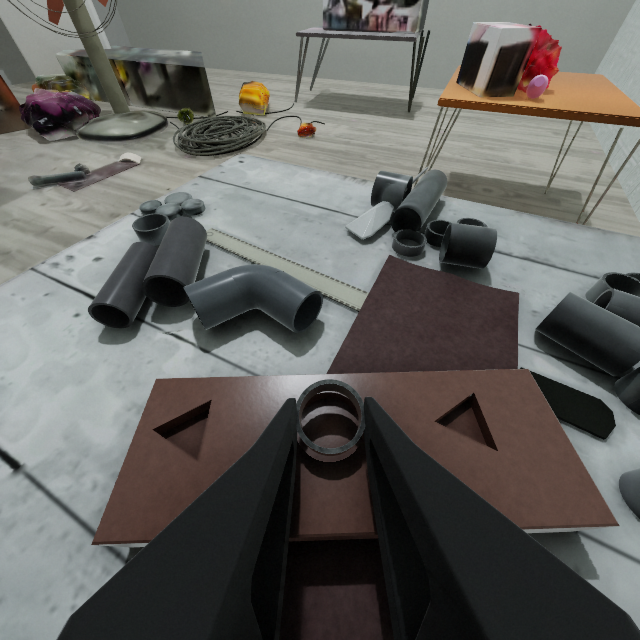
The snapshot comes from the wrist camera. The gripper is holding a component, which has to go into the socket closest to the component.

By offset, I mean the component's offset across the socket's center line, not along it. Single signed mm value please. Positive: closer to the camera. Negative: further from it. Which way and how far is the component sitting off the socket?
-1.0
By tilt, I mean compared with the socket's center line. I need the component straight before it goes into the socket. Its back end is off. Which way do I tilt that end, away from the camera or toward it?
Away from the camera.
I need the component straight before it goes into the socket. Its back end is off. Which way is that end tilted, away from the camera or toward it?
Toward the camera.
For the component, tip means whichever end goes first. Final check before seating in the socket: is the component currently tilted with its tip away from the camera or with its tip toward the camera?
It is tilted with its tip 11° away from the camera.
